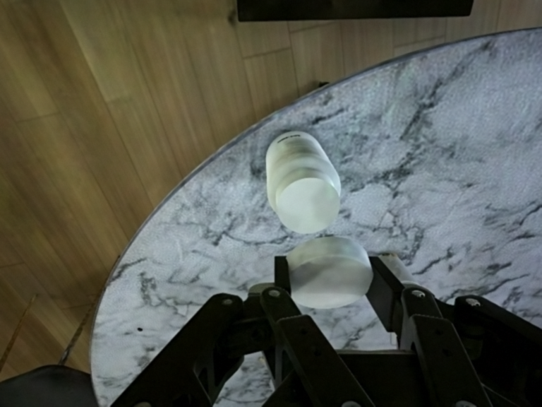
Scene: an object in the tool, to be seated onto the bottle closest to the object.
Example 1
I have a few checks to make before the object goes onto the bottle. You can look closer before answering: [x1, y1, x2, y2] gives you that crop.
[220, 150, 420, 350]
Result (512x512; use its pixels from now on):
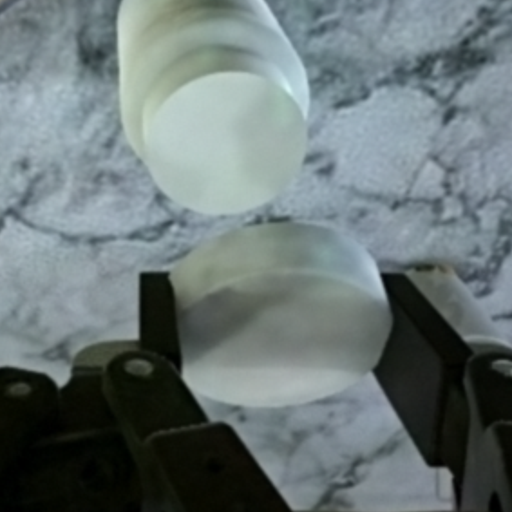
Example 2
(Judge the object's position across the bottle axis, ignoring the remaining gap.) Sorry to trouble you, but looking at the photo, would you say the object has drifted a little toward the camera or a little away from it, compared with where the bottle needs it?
away
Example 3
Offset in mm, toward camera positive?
-18.1 mm
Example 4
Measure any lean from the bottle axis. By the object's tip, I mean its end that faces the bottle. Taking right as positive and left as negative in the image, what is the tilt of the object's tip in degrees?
4°
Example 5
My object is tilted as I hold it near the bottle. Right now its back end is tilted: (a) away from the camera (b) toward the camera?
a
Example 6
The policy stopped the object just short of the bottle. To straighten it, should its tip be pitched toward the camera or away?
Its tip should be pitched away from the camera.
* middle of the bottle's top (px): [226, 147]
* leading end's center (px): [269, 296]
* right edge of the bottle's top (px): [307, 123]
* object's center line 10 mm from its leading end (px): [277, 334]
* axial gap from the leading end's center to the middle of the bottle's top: 36.3 mm
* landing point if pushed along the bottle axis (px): [242, 205]
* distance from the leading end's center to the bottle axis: 18.1 mm
